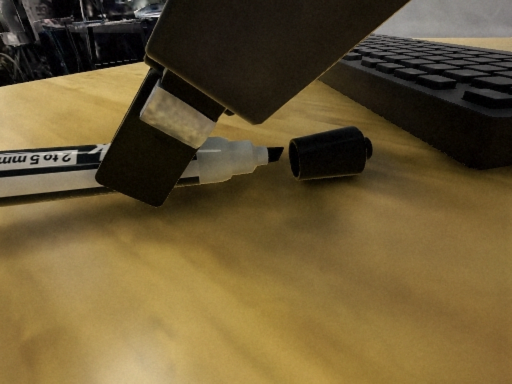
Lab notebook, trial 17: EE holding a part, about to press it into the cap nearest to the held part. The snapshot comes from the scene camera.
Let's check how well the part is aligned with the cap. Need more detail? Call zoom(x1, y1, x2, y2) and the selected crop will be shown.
zoom(220, 80, 330, 190)
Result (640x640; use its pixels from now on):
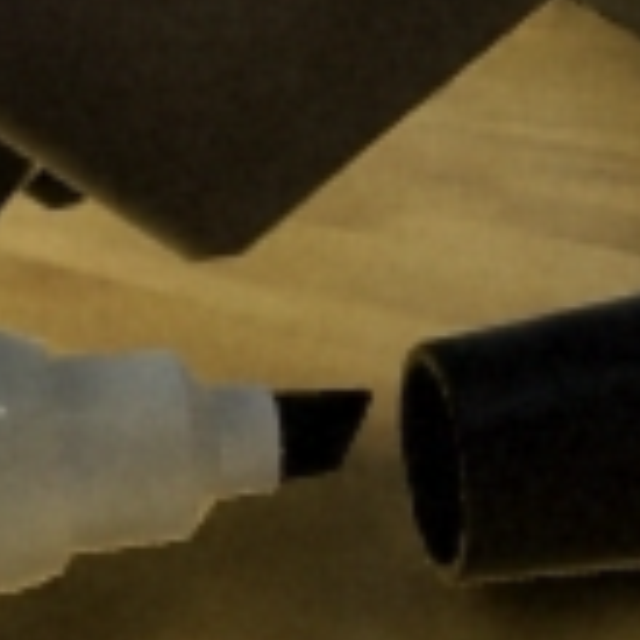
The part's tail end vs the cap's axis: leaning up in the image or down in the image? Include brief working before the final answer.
Leading end at [371, 414]
20 mm back along its center line: [62, 441]
If it were straight, that would be at [64, 462]
The difference has a component of 20.4 px up in the image
At about 16.04 px/mm, that's 20.4 / 16.04 = 1.3 mm
Its tail end leans asin(1.3 / 20) = 4° that way, so its leading end points down in the image
Final answer: Up
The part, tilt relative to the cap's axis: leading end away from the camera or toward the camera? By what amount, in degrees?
3 deg away
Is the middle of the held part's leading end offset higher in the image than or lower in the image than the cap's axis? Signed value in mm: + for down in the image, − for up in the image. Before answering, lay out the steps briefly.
Leading end at [371, 414], cap at [432, 465]
Gap along the axis ≈ 2.8 mm
Pushed straight in, it lands at [412, 407]
Its miss has a component of 60.3 px up in the image
Scale that way ≈ 15.72 px/mm
Offset = 60.3 / 15.72 = 3.8 mm
Final answer: -3.8
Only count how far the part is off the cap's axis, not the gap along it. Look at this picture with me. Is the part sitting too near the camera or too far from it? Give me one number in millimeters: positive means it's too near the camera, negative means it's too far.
-2.7 mm
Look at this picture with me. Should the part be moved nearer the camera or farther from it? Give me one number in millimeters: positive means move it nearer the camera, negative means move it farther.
+2.7 mm
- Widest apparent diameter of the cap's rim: 207 px
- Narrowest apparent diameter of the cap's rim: 53 px
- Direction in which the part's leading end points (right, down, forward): [0.98, -0.11, 0.17]
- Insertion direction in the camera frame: [0.98, -0.17, 0.12]
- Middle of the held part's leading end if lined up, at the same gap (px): [389, 472]
